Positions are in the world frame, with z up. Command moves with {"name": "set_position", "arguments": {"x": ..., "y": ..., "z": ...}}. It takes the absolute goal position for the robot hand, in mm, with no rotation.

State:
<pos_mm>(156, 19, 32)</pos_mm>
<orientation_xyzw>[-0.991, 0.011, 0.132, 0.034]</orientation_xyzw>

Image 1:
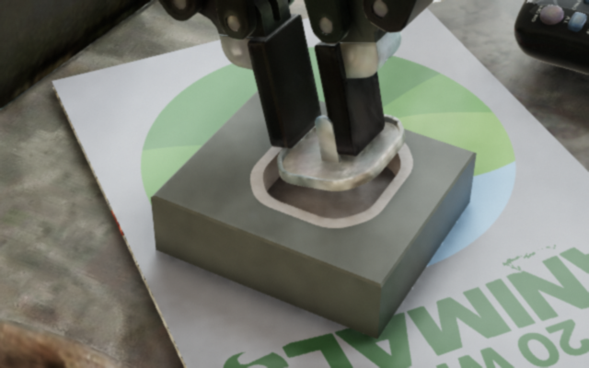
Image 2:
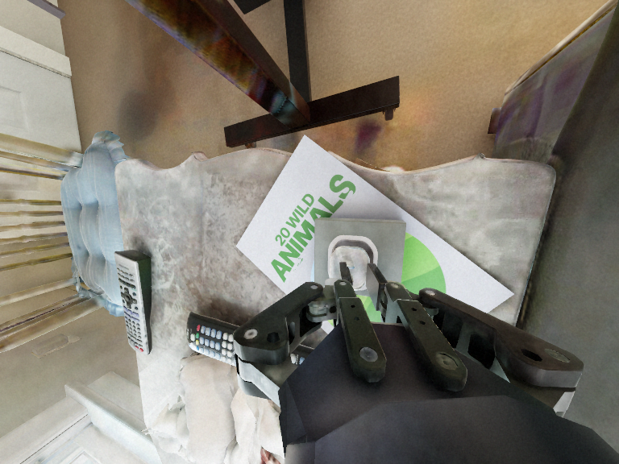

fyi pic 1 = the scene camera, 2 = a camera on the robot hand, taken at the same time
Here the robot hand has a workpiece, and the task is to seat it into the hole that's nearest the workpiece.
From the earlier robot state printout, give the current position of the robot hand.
(156, 19, 32)

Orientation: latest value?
[-0.991, 0.011, 0.132, 0.034]

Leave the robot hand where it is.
{"name": "set_position", "arguments": {"x": 156, "y": 19, "z": 32}}

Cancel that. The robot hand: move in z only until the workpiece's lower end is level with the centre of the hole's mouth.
{"name": "set_position", "arguments": {"x": 156, "y": 19, "z": 28}}
